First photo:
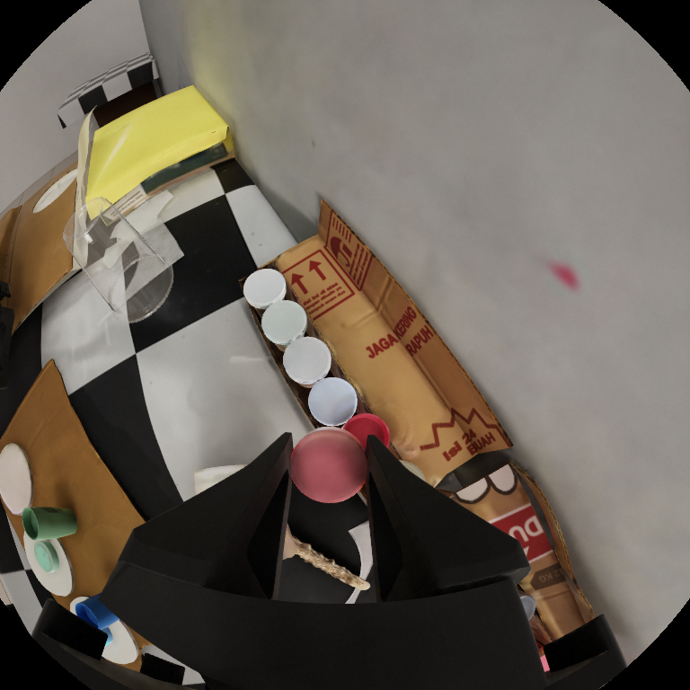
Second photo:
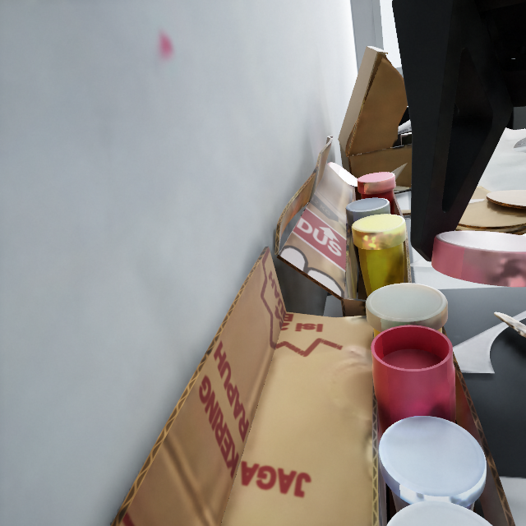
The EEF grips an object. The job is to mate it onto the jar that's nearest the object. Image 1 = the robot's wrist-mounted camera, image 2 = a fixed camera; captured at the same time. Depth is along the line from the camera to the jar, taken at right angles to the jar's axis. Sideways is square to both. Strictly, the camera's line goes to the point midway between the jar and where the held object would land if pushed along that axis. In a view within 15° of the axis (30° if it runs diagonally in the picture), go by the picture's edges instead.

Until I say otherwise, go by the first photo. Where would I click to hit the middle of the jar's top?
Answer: (366, 437)

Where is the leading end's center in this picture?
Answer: (329, 462)

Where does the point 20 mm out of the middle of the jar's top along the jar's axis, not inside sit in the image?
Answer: (372, 434)

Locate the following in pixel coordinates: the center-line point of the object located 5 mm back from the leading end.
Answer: (329, 465)

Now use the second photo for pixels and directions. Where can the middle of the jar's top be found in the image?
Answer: (410, 346)

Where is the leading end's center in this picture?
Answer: (487, 270)

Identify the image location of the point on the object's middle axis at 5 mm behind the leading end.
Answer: (490, 253)

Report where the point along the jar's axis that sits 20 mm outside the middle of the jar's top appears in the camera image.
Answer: (406, 292)

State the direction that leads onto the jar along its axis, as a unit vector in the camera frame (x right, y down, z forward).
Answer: [0.20, 0.90, 0.39]

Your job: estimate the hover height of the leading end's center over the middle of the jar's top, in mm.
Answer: 25 mm

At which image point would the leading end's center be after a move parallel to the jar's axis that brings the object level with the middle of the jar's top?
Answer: (486, 343)

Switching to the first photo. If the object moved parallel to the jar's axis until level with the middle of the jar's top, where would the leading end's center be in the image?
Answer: (328, 461)

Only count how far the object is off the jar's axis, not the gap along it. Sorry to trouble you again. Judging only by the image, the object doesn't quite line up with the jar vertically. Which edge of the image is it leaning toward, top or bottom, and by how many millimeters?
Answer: Bottom, 12 mm

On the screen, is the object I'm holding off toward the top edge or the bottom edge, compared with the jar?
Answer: bottom

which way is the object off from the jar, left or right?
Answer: left

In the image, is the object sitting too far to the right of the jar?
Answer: No

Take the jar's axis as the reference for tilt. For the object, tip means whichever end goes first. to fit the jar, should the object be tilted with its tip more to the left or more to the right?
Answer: left

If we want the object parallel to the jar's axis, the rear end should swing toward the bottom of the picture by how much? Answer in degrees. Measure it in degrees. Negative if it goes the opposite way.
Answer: -14

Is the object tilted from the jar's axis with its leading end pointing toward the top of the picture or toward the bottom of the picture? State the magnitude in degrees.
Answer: Up, 14 degrees

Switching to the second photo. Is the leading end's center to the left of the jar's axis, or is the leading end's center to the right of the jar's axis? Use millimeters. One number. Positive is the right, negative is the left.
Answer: 22

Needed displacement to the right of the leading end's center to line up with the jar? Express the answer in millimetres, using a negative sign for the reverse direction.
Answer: -22

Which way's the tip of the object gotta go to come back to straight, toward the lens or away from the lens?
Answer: Away

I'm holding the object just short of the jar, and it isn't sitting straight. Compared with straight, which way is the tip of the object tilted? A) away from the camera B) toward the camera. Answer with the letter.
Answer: B
